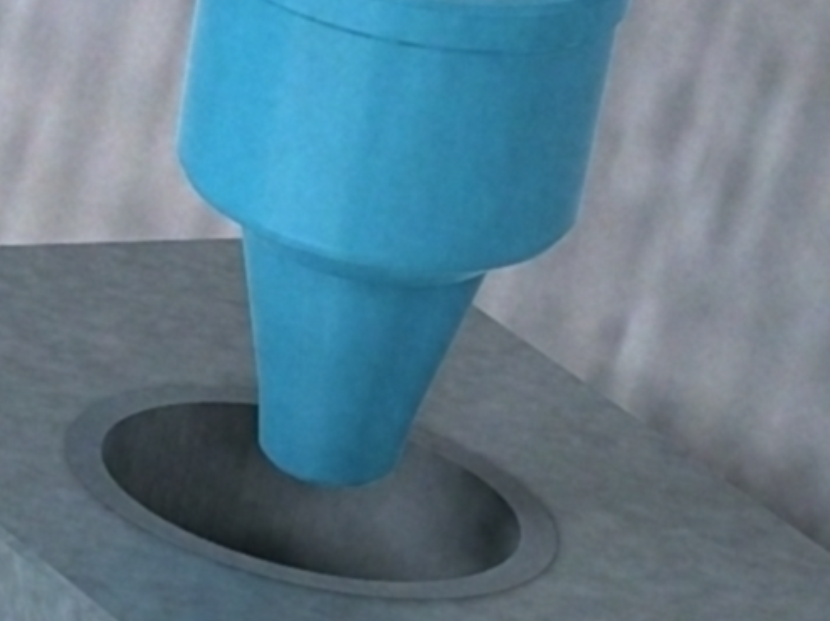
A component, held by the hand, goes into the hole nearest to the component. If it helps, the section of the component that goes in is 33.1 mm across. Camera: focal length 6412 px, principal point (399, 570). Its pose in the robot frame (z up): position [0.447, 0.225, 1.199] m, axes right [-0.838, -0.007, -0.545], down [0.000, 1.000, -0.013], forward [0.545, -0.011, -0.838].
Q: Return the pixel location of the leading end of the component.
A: (326, 461)
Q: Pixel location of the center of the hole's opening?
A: (311, 489)
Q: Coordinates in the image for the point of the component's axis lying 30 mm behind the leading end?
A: (386, 128)
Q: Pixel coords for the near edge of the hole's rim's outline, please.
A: (293, 568)
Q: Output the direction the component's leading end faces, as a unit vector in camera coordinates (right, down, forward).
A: [-0.16, 0.89, 0.43]
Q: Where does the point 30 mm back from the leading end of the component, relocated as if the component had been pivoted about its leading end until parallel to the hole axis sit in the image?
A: (405, 123)
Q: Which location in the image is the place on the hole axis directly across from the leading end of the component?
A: (316, 467)
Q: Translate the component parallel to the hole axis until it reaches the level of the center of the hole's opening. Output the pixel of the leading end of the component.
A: (321, 483)
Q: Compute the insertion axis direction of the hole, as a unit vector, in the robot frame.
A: [0.38, 0.90, -0.21]
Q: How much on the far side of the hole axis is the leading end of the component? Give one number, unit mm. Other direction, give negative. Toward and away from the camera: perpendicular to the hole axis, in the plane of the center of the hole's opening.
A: 1.8
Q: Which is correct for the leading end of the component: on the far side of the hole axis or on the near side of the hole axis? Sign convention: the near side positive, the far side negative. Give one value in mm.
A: -1.8
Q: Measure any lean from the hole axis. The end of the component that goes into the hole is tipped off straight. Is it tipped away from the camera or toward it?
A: away
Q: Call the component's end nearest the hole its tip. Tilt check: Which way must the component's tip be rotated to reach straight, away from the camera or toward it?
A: The tip must be rotated 4° toward the camera.
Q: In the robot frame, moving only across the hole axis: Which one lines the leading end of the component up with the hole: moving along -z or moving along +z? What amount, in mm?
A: +z, 1.9 mm
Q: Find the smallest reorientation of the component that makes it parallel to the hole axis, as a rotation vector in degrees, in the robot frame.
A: [4, -2, 0]
